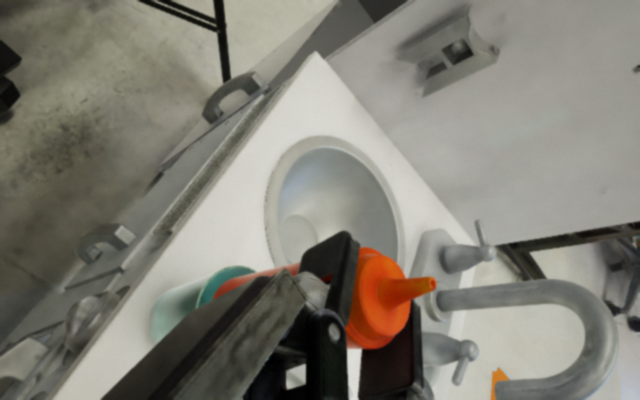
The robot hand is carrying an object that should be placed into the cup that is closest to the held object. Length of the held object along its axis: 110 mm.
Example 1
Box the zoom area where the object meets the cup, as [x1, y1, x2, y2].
[40, 20, 420, 400]
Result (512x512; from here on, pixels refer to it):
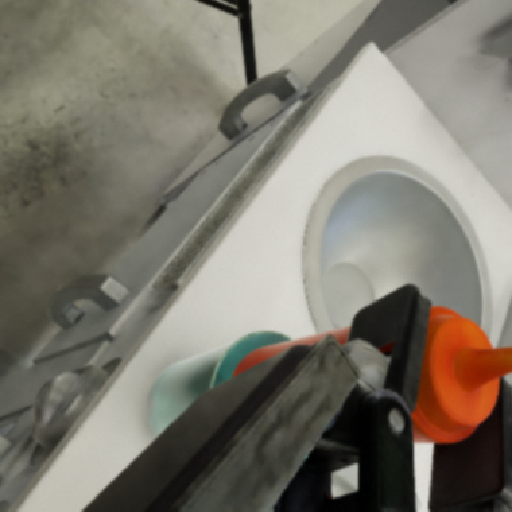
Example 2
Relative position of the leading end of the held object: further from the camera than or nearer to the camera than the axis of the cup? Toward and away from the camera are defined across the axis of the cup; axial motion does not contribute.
nearer
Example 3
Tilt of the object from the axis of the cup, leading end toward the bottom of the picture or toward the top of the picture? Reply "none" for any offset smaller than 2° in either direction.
none
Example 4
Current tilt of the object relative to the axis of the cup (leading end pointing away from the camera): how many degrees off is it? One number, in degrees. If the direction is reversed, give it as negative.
-1
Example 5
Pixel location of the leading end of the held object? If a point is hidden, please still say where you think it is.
(270, 394)
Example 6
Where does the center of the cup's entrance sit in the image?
(269, 395)
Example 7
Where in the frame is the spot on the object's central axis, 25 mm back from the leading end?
(311, 389)
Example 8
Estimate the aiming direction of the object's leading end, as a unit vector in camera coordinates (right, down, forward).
[-0.67, 0.25, 0.70]
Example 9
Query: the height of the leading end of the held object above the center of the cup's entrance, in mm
4.1
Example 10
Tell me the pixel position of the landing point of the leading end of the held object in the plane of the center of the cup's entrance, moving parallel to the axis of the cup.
(264, 394)
